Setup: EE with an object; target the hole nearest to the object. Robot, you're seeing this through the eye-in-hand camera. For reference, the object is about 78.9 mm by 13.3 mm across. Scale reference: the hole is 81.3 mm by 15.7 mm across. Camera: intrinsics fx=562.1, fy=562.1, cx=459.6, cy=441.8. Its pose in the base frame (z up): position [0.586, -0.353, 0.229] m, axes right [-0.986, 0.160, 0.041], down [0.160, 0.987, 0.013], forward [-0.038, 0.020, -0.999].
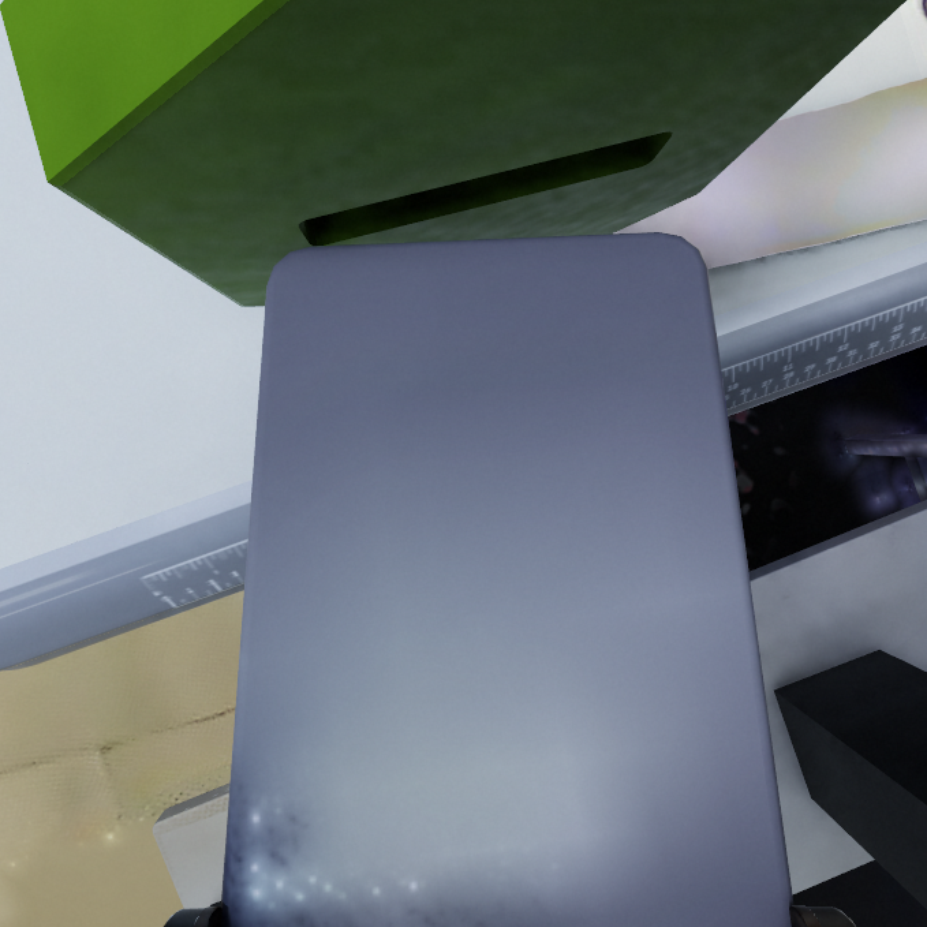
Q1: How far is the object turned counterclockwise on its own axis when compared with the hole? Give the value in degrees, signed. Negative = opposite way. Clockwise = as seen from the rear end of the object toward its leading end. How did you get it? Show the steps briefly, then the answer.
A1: Across its leading end, its midline runs from [296, 261] to [673, 246]
Matched to the hole, that would run from [293, 256] to [670, 251]
So it's rolled about 3° counterclockwise
So: 3

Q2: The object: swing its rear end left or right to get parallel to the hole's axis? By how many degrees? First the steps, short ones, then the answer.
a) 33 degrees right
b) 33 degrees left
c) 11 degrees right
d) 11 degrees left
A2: Leading end at [482, 254]
50 mm back along its center line: [489, 517]
If it were straight, that would be at [547, 507]
The difference has a component of 52.8 px left
At about 5.54 px/mm, that's 52.8 / 5.54 = 9.5 mm
Its rear end leans asin(9.5 / 50) = 11° that way, so its leading end points right
So: c

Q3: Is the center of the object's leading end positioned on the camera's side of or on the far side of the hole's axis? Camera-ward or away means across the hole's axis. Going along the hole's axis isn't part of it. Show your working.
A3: Leading end at [482, 254], hole at [485, 191]
Gap along the axis ≈ 17.9 mm
Pushed straight in, it lands at [458, 161]
Its miss has a component of 36.5 px towards the camera
Scale that way ≈ 2.06 px/mm
Offset = 36.5 / 2.06 = 17.7 mm
So: camera's side

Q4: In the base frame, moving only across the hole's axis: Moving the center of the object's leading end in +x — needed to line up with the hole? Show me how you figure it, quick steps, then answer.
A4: Move right ≈ 3.7 mm, along [-0.98, -0.09, 0.17]
Move away from the camera ≈ 17.7 mm, along [-0.17, -0.02, -0.98]
x: 3.7 × -0.98 + 17.7 × -0.17 = -6.6 mm
So: no

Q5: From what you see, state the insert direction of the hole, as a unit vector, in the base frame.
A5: [0.09, -1.00, 0.00]

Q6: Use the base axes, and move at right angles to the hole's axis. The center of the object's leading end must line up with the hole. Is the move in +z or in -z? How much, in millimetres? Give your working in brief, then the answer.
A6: Move right ≈ 3.7 mm, along [-0.98, -0.09, 0.17]
Move away from the camera ≈ 17.7 mm, along [-0.17, -0.02, -0.98]
z: 3.7 × 0.17 + 17.7 × -0.98 = -16.7 mm
So: -z, 16.7 mm

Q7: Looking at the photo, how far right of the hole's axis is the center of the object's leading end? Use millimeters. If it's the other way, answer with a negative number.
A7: -3.7

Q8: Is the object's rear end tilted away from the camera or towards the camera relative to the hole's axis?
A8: towards

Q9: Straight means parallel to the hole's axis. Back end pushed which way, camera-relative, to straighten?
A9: Away from the camera.

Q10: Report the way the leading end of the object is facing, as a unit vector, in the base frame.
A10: [-0.15, -0.96, -0.25]
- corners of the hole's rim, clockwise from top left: [295, 222], [677, 129], [649, 165], [312, 248]
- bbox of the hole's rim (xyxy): [295, 129, 677, 248]
